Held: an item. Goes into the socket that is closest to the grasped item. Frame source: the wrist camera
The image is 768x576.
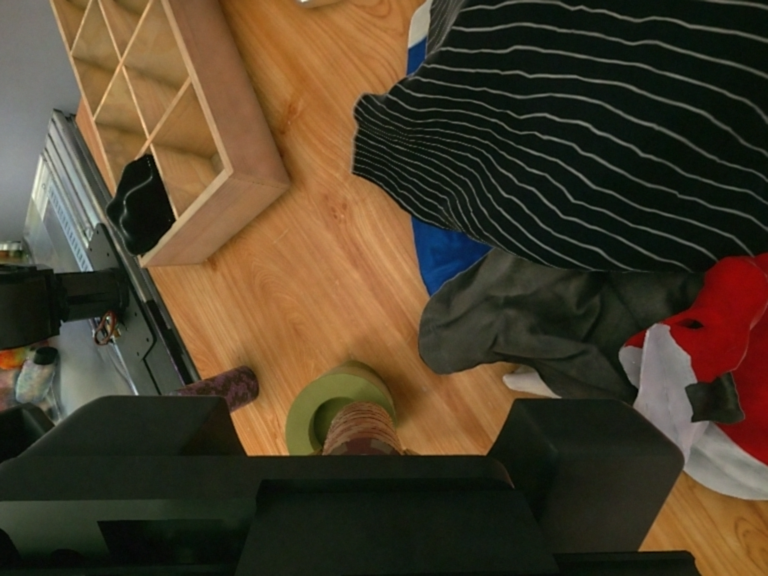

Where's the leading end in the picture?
[362, 434]
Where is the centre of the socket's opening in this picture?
[340, 430]
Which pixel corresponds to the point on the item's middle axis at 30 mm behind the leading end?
[362, 454]
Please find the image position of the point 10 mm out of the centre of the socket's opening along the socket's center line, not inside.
[338, 436]
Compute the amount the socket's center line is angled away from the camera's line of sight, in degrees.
19 degrees
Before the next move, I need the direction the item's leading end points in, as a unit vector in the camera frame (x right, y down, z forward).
[-0.08, 0.15, 0.99]
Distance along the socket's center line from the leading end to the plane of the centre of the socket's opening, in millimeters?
9.0 mm
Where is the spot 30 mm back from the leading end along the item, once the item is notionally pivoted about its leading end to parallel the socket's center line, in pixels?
[357, 455]
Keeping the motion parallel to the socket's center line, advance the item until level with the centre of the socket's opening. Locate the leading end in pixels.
[363, 429]
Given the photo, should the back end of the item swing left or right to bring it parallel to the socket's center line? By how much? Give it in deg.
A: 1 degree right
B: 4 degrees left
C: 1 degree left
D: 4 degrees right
B
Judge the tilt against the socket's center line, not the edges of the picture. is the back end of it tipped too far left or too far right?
right
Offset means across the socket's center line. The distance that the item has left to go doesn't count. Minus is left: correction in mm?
-13.4 mm
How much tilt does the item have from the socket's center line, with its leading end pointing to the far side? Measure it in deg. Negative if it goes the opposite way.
2
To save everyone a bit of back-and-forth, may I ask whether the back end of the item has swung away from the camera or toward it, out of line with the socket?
Toward
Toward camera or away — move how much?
4.6 mm away from the camera.
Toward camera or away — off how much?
4.6 mm toward the camera.
